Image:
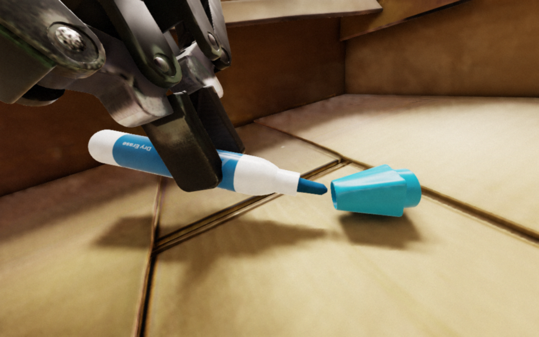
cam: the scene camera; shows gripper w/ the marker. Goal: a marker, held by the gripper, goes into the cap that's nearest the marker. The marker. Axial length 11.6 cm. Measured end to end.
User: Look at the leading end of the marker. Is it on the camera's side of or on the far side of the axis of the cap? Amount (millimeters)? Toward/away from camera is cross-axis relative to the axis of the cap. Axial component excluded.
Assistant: Unclear from this view: somewhere between 4.0 mm to the camera's side and 7.0 mm to the far side. A closer look or another angle would help.
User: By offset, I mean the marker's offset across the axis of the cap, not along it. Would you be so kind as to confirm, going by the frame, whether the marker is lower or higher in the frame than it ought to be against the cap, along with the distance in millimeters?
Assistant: Higher, 2.1 mm
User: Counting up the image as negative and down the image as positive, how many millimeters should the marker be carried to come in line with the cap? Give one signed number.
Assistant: +2.1 mm
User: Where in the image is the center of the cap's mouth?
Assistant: [333, 195]
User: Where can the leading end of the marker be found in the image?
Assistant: [327, 190]
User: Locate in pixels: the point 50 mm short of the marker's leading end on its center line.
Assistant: [217, 168]
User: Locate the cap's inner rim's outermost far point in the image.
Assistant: [331, 195]
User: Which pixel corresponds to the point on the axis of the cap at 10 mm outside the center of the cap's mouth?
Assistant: [309, 197]
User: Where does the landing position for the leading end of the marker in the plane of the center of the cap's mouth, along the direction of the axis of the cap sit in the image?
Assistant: [333, 189]
